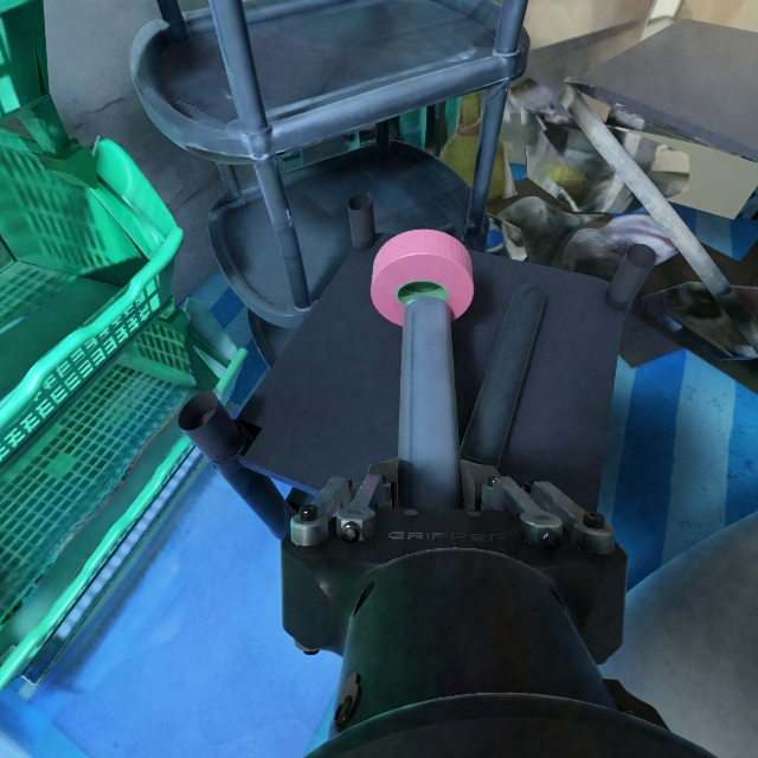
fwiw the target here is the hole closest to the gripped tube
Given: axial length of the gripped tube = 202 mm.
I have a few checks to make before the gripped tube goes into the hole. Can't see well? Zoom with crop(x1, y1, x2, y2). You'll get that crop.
crop(310, 230, 520, 440)
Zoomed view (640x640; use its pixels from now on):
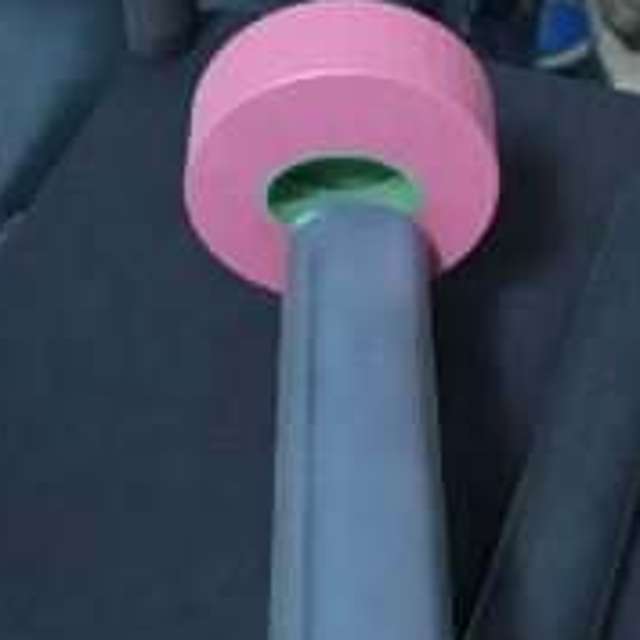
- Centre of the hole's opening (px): [340, 198]
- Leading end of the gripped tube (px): [354, 243]
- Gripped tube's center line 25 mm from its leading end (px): [355, 309]
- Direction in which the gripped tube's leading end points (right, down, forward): [0.07, -0.72, 0.69]
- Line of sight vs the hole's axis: 43°
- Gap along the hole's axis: 0.45 cm
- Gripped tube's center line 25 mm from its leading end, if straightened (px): [353, 321]
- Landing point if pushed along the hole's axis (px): [354, 229]
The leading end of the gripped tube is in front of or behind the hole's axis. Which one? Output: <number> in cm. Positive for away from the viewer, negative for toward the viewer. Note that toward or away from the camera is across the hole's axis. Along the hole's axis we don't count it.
1.04
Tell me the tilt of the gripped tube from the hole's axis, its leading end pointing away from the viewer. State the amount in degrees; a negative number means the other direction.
9
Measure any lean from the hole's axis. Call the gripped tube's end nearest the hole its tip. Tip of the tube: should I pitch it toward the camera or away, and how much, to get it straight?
Toward, 9°
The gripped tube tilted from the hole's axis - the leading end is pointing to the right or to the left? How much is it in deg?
1° left
